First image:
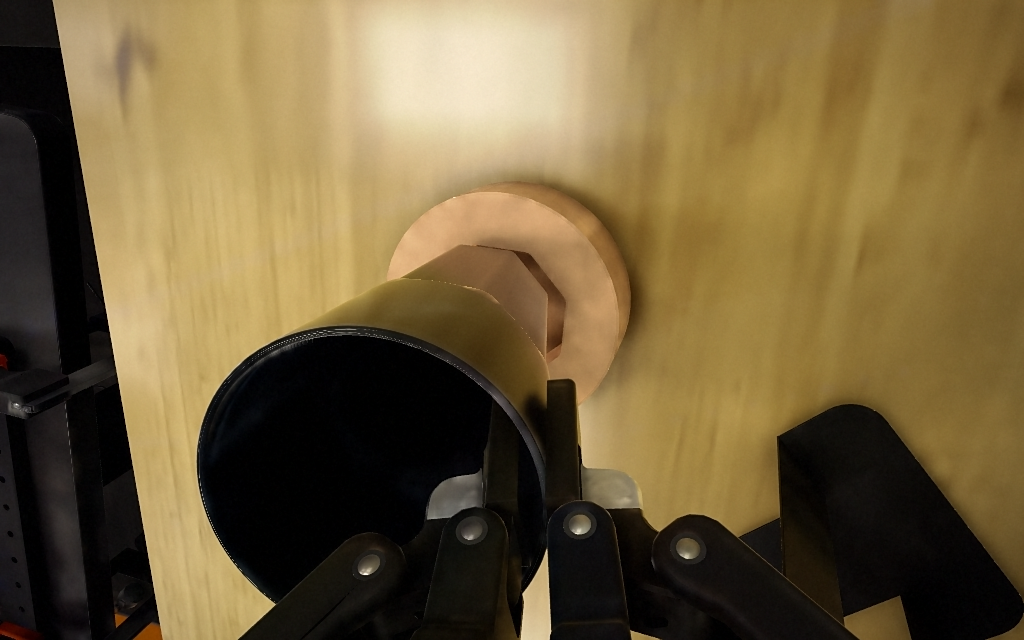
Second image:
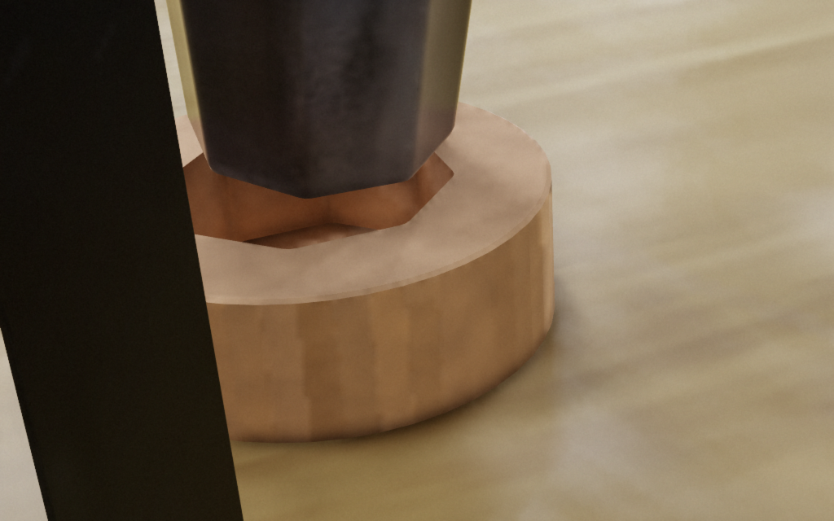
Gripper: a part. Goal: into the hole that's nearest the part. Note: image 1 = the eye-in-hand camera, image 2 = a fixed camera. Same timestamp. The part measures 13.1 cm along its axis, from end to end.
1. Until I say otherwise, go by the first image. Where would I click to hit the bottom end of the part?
[480, 309]
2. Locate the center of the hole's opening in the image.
[495, 315]
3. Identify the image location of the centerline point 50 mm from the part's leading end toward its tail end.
[452, 357]
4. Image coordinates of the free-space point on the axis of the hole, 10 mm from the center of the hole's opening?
[487, 324]
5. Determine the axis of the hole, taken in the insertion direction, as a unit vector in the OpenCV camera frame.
[0.30, -0.31, 0.90]
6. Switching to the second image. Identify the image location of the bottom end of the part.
[321, 127]
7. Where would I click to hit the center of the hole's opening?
[306, 179]
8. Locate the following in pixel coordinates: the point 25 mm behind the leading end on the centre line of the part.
[317, 15]
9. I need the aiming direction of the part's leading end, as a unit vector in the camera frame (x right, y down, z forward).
[-0.01, 0.80, 0.60]
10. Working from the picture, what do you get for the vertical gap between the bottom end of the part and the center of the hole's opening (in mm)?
9.2 mm
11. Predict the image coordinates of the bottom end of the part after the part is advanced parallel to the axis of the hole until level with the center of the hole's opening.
[325, 168]
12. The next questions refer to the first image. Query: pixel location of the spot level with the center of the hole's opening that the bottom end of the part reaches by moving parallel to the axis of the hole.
[488, 302]
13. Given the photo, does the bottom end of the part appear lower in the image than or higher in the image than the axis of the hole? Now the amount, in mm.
higher, 5.3 mm
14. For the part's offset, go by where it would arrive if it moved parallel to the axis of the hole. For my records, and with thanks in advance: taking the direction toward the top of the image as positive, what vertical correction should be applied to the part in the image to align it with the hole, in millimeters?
-5.3 mm
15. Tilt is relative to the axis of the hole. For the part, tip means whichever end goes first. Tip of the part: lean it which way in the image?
Right
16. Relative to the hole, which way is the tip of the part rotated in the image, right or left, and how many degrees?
Left, 9.5 degrees
